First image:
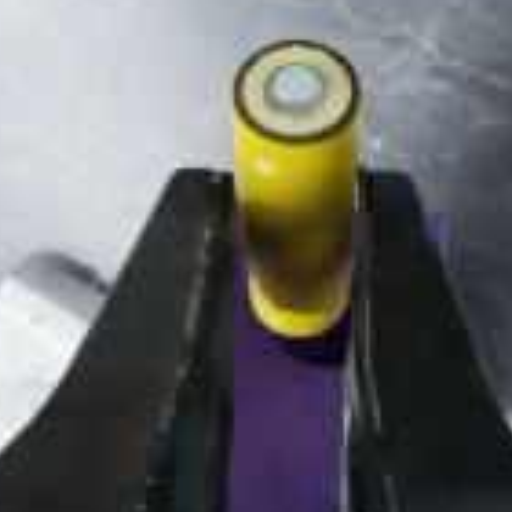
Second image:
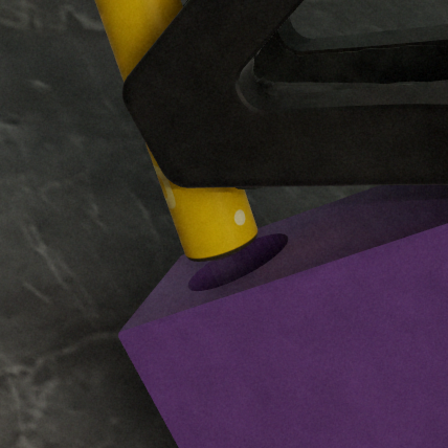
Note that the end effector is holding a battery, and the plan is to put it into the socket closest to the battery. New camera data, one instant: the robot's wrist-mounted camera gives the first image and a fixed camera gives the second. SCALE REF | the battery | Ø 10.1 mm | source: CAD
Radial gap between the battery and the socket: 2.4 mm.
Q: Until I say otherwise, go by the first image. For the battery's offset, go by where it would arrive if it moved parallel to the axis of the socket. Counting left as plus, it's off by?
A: 3 mm
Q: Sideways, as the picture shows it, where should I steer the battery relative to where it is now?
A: Further right
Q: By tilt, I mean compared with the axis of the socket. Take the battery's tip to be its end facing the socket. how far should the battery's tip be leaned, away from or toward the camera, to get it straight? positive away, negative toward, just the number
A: -8°
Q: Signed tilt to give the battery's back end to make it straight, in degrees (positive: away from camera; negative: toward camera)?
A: +8°
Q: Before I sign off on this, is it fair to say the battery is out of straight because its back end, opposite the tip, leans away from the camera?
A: No
